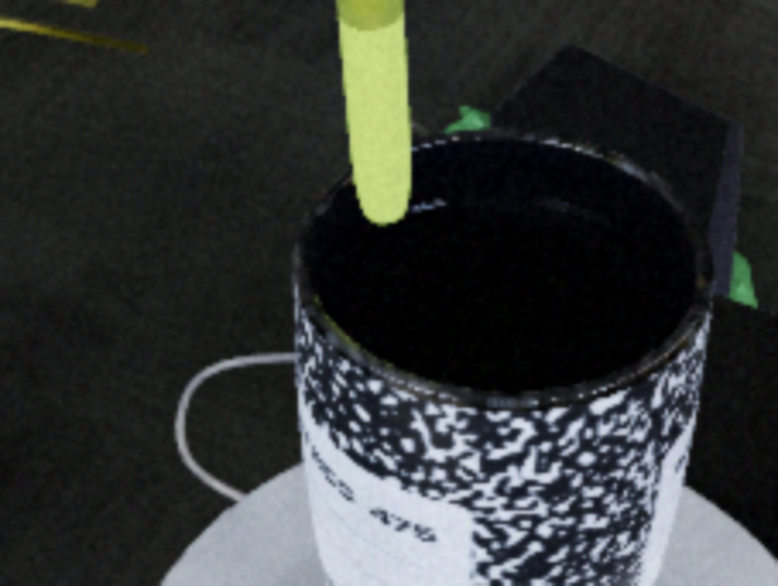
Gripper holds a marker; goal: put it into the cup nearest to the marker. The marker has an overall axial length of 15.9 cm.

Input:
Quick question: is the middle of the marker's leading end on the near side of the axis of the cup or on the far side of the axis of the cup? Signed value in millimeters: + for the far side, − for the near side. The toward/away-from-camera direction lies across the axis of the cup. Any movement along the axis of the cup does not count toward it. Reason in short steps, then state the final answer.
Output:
Bottom at (385, 211), cup at (502, 250)
Gap along the axis ≈ 3.0 mm
Pushed straight in, it lands at (385, 222)
Its miss has a component of 25.1 px to the far side
Scale that way ≈ 3.07 px/mm
Offset = 25.1 / 3.07 = 8.2 mm
Answer: 8.2

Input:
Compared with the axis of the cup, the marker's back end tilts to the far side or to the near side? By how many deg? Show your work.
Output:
If it were straight, the marker would be seen about 51° from end-on
It's seen about 48° from end-on
Its back end leans 51 - 48 = 3° to the near side, so its bottom points to the far side
Answer: 3 degrees to the near side

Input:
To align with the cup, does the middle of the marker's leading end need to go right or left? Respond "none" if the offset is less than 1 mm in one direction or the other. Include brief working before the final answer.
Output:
Bottom at (385, 211), cup at (502, 250)
Gap along the axis ≈ 3.0 mm
Pushed straight in, it lands at (385, 222)
Its miss has a component of 117.8 px left
Scale that way ≈ 4.81 px/mm
Offset = 117.8 / 4.81 = 24.5 mm
Answer: Right

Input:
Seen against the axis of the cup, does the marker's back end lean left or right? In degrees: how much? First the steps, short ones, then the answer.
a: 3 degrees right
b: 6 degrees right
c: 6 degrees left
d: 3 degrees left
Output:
Bottom at (385, 211)
50 mm back along its center line: (370, 15)
If it were straight, that would be at (383, 7)
The difference has a component of 12.0 px left
At about 5.25 px/mm, that's 12.0 / 5.25 = 2.3 mm
Its back end leans asin(2.3 / 50) = 3° that way, so its bottom points right
Answer: d
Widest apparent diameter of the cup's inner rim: 391 px
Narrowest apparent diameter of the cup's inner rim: 253 px
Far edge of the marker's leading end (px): (385, 196)
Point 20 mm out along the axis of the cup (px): (506, 173)
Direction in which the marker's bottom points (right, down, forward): [0.06, 0.75, 0.65]
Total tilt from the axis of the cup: 4 degrees
